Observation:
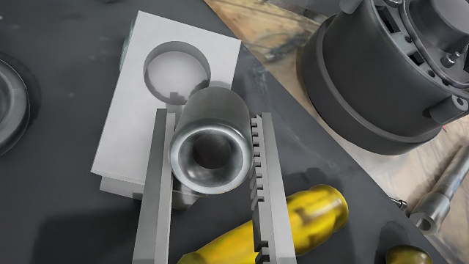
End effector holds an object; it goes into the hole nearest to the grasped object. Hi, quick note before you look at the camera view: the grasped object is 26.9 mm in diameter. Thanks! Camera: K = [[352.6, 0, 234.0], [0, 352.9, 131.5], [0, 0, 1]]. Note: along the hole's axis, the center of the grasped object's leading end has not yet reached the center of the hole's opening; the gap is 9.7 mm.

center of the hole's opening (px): (177, 72)
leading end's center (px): (215, 119)
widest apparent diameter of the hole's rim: 69 px
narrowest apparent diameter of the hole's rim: 63 px
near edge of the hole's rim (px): (166, 103)
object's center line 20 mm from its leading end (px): (213, 139)
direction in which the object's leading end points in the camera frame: [0.00, -0.40, 0.92]
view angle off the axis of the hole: 20 degrees
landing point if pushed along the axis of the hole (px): (212, 123)
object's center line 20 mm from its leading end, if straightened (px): (224, 106)
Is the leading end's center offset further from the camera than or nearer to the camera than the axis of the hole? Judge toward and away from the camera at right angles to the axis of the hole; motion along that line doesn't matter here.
nearer
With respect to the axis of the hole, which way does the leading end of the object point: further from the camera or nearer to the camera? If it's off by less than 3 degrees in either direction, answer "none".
further
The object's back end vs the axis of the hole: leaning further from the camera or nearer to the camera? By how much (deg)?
nearer, 36 degrees
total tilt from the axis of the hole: 36 degrees
